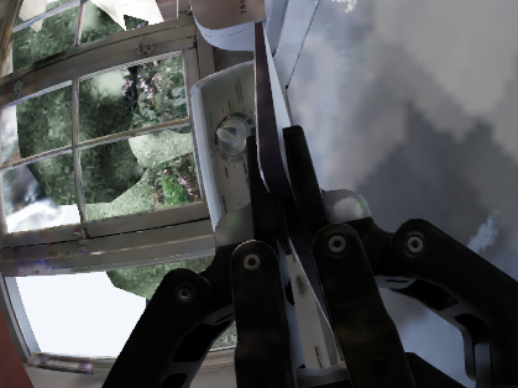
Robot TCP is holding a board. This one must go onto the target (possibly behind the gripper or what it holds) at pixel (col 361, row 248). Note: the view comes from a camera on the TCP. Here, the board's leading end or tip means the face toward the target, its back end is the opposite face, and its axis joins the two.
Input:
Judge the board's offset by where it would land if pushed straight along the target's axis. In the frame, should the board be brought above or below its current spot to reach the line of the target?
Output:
Below

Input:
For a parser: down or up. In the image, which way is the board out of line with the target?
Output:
up

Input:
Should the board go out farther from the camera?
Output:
Yes

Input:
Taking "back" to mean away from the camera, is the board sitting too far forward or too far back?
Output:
too far forward

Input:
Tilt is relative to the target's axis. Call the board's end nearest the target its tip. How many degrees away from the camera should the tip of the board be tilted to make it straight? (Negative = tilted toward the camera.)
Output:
13°

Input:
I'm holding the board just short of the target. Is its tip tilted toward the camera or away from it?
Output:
Toward the camera.

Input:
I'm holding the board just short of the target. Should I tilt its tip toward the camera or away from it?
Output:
Away from the camera.
